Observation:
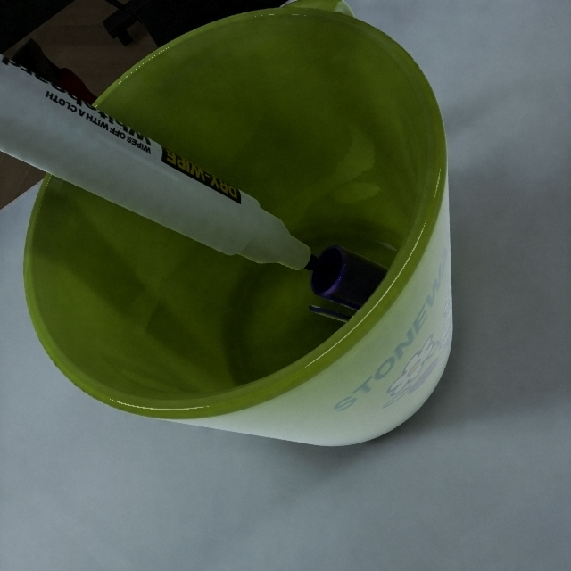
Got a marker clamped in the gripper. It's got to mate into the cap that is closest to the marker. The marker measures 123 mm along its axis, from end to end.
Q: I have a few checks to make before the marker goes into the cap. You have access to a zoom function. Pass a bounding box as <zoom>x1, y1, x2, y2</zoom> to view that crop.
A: <zoom>210, 180, 360, 330</zoom>
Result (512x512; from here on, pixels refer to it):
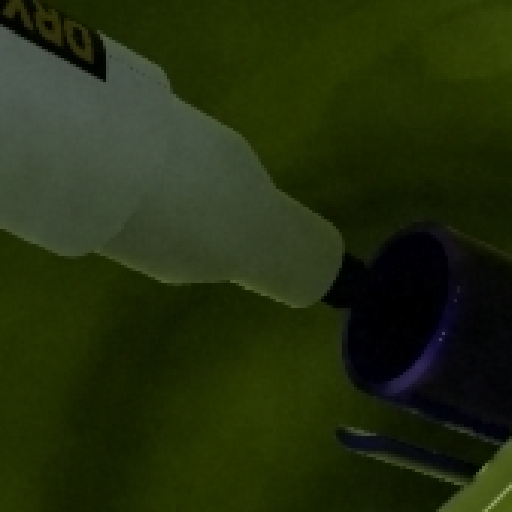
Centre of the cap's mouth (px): (397, 306)
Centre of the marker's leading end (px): (375, 298)
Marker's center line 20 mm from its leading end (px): (192, 204)
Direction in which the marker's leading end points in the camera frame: [0.73, 0.32, 0.61]
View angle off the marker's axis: 50°
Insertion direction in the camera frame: [0.82, 0.31, 0.49]
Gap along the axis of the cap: 2.4 mm
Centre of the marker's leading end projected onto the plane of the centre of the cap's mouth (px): (397, 307)
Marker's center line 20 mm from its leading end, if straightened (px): (169, 212)
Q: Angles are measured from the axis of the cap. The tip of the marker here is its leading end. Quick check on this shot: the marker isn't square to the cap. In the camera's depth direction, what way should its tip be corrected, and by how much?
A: Toward the camera, 8°
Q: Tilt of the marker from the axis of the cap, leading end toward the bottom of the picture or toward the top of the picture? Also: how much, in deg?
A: 3° down
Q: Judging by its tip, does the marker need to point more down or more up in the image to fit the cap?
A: up
